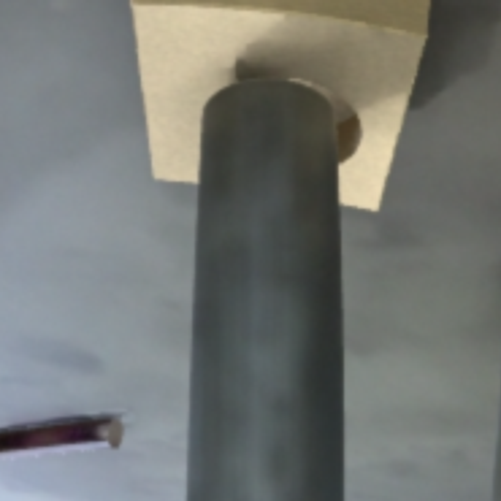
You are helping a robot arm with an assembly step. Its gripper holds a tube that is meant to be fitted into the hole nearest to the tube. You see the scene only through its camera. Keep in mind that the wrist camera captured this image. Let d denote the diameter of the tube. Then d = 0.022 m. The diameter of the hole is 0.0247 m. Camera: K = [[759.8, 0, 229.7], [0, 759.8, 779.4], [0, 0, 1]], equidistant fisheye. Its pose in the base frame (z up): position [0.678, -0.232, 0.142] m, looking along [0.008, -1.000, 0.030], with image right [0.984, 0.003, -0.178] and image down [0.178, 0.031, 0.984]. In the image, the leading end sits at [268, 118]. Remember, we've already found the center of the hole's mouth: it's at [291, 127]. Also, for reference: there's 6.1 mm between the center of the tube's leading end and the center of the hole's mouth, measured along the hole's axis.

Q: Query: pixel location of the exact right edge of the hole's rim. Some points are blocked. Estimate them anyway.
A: [360, 144]
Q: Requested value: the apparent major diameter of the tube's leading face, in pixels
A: 134 px
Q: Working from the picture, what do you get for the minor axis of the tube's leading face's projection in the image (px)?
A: 79 px
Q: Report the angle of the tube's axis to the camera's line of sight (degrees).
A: 48°
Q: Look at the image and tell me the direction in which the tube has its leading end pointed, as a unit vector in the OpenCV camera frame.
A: [0.02, -0.99, -0.14]
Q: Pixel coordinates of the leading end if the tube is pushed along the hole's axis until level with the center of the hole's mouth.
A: [274, 97]
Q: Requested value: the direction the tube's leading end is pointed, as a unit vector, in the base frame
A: [-0.16, 0.11, -0.98]
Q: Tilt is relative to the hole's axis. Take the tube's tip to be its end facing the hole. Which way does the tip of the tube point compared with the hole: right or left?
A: Left
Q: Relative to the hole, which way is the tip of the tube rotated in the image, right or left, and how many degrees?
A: Left, 10 degrees
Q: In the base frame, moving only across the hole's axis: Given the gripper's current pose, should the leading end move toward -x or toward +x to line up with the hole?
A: +x
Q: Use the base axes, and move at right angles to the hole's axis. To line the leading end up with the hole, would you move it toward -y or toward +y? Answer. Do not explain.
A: -y
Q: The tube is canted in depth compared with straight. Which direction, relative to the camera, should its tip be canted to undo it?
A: Away from the camera
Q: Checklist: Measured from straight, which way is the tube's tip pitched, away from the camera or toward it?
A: The tip is pitched 5° toward the camera.
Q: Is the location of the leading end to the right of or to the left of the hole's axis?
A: Left
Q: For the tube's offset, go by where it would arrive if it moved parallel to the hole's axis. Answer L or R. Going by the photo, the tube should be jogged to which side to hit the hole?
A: R
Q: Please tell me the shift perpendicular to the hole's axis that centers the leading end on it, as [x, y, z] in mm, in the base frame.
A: [3.4, -7.1, 0.0]
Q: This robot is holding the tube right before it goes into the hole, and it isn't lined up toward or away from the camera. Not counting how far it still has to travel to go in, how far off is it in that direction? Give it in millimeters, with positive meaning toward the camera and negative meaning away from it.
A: +6.7 mm
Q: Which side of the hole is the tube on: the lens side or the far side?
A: the lens side
